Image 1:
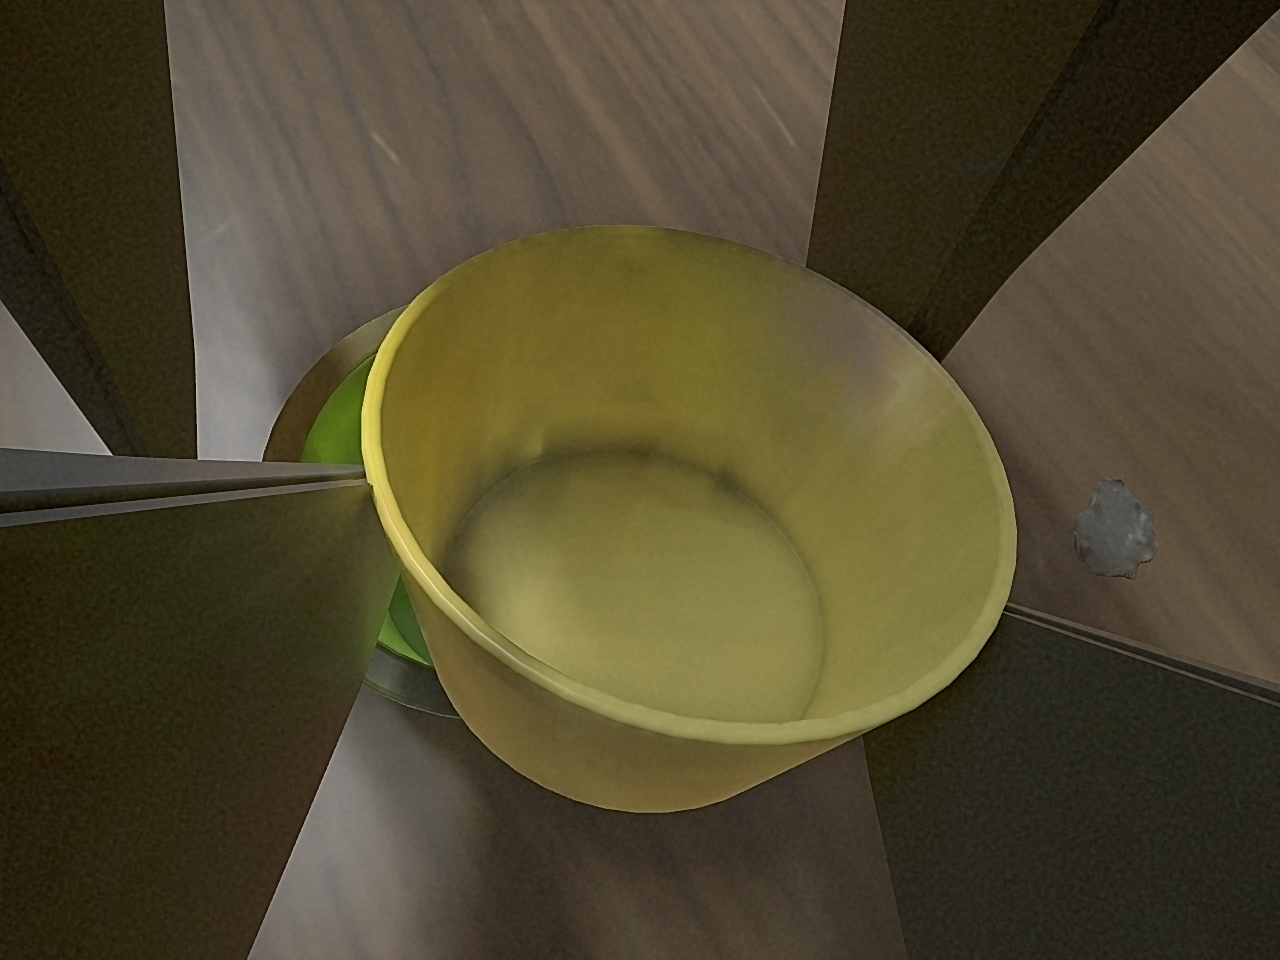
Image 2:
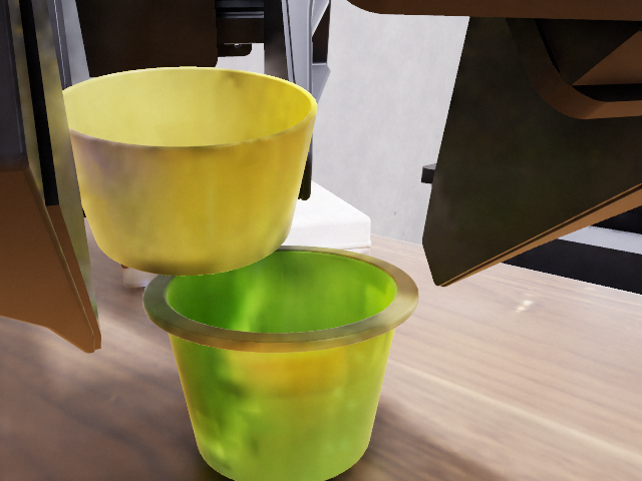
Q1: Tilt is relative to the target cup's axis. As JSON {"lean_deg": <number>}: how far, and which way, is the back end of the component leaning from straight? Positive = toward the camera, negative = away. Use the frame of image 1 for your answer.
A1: {"lean_deg": -14.3}

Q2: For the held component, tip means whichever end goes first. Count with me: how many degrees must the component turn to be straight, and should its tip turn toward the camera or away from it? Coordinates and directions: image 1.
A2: 14.3 degrees, away from the camera.

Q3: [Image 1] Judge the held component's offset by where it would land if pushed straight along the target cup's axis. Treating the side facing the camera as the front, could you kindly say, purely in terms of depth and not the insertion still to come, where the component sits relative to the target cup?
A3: In front of it

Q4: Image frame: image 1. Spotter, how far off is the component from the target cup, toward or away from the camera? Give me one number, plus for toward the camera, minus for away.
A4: +15 mm

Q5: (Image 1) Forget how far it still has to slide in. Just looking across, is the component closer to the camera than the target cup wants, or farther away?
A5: closer

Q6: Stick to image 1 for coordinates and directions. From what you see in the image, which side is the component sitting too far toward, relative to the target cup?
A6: The right
